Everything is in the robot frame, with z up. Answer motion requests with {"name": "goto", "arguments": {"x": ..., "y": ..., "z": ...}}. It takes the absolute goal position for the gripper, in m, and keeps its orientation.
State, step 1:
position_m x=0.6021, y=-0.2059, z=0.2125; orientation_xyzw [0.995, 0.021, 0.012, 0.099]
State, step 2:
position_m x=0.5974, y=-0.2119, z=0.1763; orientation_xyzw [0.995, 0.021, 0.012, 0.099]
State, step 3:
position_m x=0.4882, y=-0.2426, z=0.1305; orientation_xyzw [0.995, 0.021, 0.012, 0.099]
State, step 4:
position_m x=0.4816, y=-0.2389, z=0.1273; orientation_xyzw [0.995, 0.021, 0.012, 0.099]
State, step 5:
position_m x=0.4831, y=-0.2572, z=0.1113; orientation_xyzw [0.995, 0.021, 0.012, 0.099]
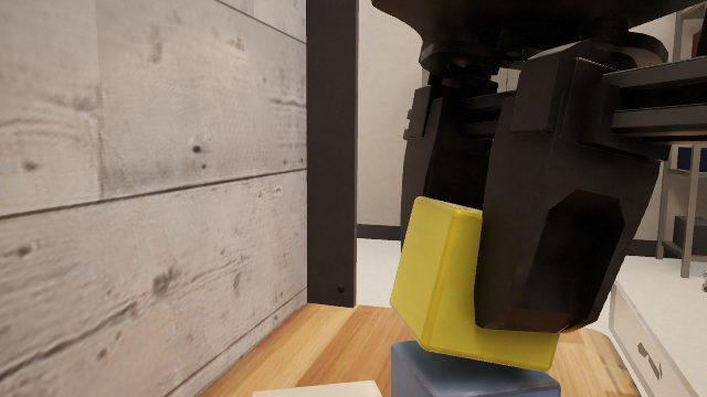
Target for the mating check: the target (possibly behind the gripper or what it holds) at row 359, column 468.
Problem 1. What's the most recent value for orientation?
[0.995, 0.021, 0.012, 0.099]
